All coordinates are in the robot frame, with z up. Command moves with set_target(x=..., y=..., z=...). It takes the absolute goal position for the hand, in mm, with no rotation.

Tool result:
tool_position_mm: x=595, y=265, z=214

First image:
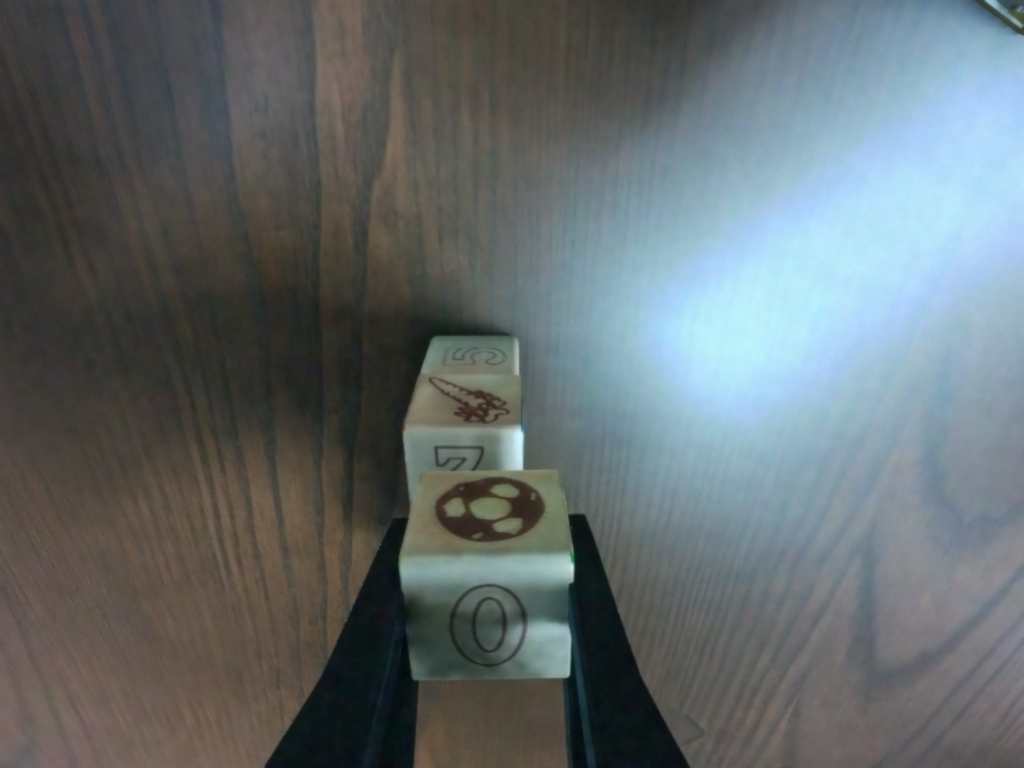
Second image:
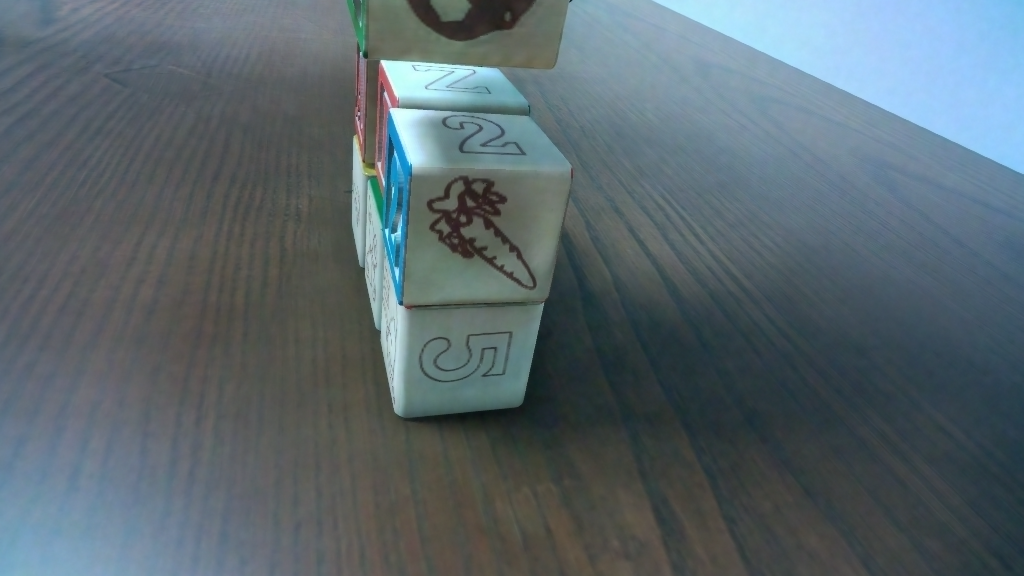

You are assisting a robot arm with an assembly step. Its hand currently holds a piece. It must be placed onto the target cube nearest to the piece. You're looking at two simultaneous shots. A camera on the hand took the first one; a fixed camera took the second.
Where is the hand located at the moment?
x=595, y=265, z=214

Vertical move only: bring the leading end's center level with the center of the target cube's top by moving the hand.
set_target(x=595, y=265, z=197)
